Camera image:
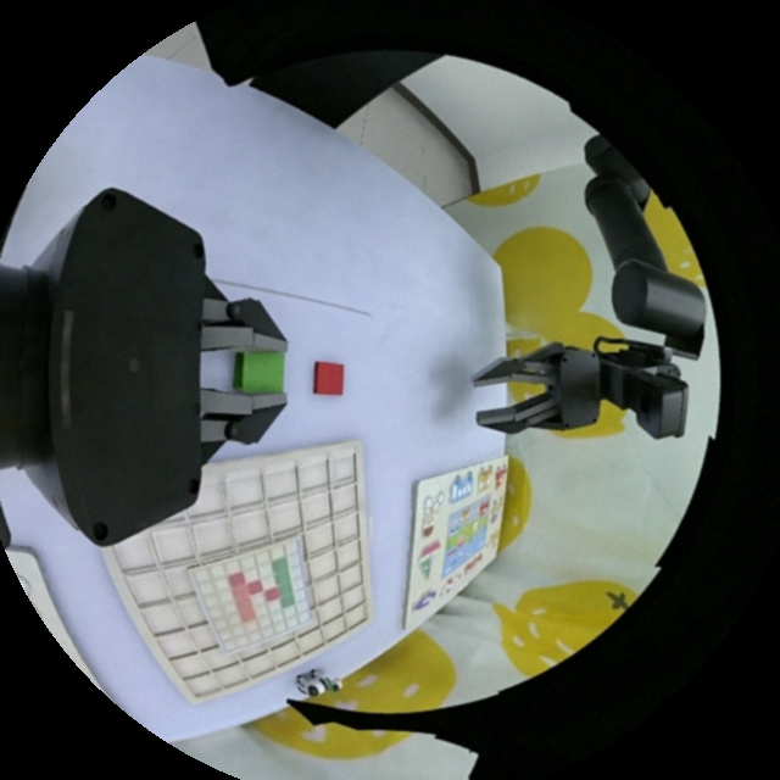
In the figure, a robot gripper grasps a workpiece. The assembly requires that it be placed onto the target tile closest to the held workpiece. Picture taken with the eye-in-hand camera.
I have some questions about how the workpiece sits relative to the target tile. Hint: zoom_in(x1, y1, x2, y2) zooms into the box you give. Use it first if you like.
zoom_in(170, 290, 300, 420)
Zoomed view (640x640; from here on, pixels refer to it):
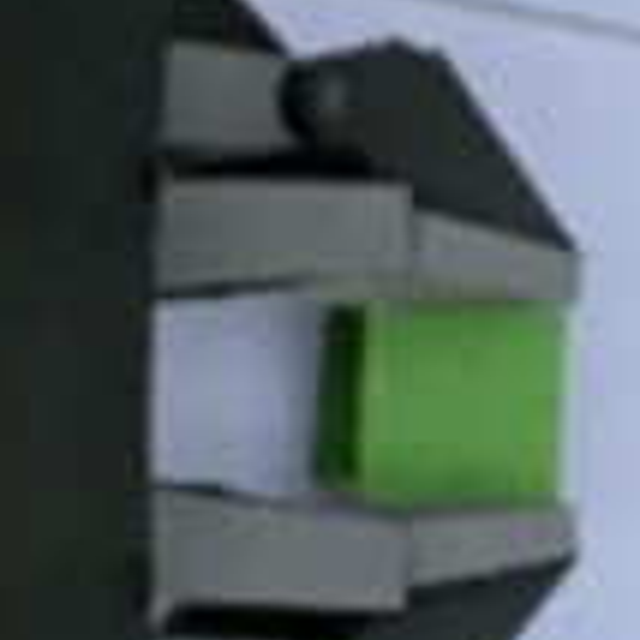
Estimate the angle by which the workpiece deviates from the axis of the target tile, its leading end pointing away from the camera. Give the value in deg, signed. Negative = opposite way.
15
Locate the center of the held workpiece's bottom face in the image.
[459, 408]
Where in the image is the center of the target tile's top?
[409, 392]
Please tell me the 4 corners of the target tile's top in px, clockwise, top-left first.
[331, 285], [501, 311], [486, 493], [314, 479]
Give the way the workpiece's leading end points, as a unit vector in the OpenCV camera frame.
[-0.54, -0.03, 0.84]
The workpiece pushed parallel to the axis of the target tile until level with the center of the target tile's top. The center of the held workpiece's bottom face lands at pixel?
[408, 416]
